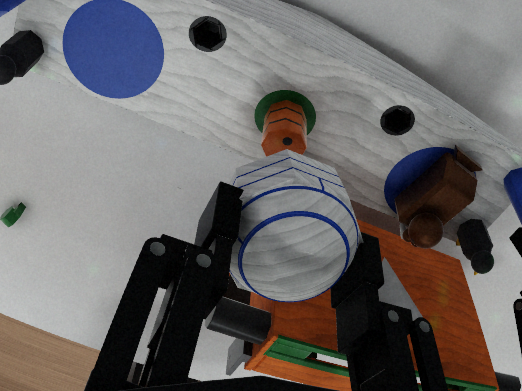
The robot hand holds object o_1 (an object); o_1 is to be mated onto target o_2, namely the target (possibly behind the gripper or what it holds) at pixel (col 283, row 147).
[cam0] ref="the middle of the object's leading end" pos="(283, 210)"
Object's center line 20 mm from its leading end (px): (291, 247)
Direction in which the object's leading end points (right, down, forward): [-0.12, -0.44, 0.89]
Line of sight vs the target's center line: 35 degrees
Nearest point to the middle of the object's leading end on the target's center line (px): (279, 203)
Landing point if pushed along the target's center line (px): (286, 154)
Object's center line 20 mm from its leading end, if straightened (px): (280, 259)

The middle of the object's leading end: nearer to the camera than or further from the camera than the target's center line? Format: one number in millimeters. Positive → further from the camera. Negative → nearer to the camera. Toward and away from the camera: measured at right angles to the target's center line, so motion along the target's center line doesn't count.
2.8

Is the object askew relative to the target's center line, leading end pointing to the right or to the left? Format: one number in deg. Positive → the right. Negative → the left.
-8

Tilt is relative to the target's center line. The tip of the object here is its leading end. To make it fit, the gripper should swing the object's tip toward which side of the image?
Right

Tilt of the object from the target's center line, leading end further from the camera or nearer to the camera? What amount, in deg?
12 degrees further

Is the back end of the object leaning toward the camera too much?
Yes
